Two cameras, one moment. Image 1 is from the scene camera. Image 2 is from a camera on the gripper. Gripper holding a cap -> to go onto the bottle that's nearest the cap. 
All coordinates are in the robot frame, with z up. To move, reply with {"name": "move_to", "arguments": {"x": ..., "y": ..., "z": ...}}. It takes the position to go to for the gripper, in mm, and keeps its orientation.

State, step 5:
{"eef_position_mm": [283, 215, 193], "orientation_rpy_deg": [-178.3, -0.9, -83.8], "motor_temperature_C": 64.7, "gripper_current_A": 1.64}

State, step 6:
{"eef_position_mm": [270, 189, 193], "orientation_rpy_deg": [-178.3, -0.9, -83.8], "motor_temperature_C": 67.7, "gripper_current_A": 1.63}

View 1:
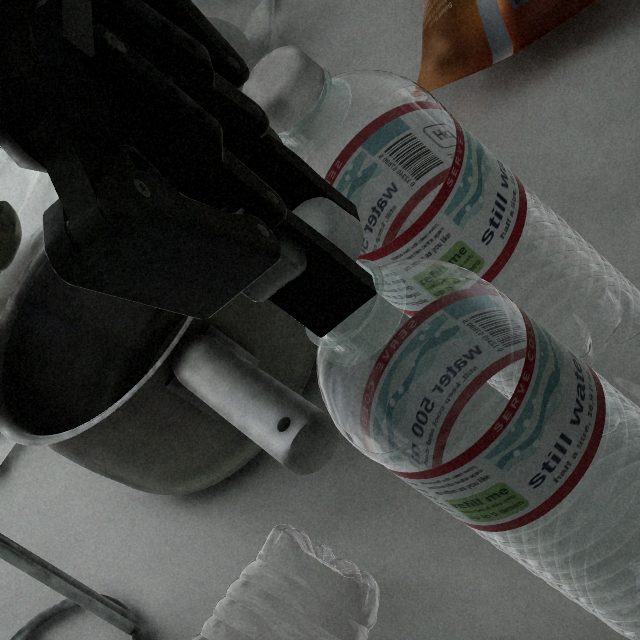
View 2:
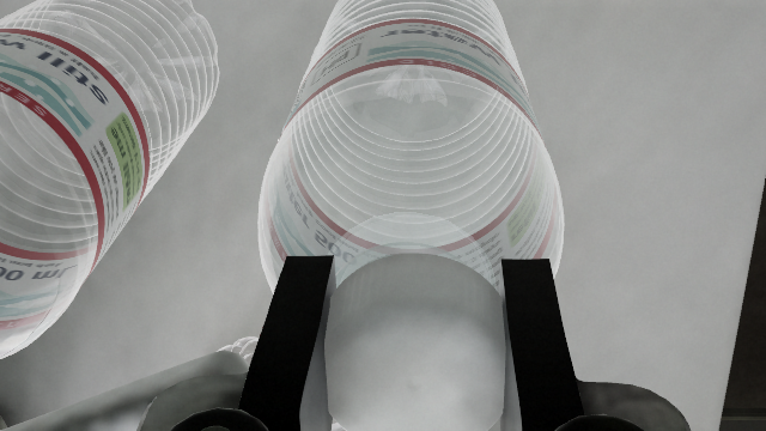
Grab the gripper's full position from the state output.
[270, 189, 193]

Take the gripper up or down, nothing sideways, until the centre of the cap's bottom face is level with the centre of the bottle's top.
{"name": "move_to", "arguments": {"x": 270, "y": 189, "z": 176}}

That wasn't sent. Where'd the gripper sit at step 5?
[283, 215, 193]
